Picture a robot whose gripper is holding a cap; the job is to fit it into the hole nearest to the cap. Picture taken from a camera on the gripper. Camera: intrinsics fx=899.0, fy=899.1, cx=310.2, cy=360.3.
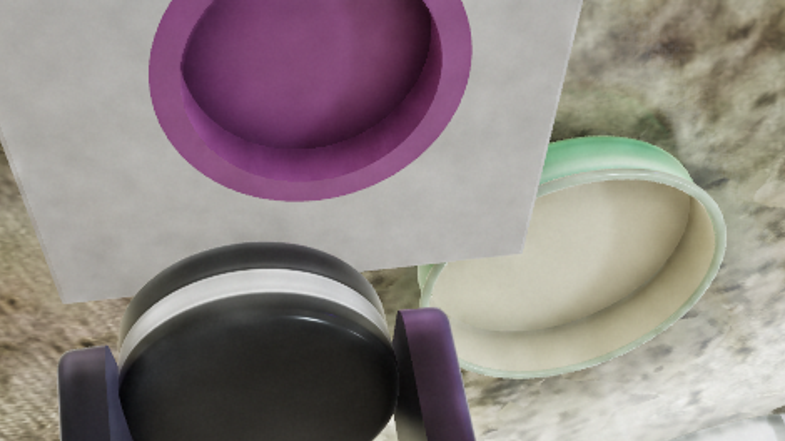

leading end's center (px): (253, 338)
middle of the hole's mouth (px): (312, 81)
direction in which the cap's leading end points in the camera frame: [-0.13, -0.76, 0.64]
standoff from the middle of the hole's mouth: 34.9 mm
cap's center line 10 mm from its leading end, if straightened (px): (259, 392)
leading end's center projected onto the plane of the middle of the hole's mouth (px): (236, 181)
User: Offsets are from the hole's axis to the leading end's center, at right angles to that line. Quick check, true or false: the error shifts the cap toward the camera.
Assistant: False
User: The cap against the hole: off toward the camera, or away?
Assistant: away
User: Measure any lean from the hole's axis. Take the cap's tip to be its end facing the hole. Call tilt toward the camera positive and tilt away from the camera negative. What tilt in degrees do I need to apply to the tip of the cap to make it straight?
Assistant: +3.5°
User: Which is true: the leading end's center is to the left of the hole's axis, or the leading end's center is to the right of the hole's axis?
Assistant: left
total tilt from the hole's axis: 3.6°
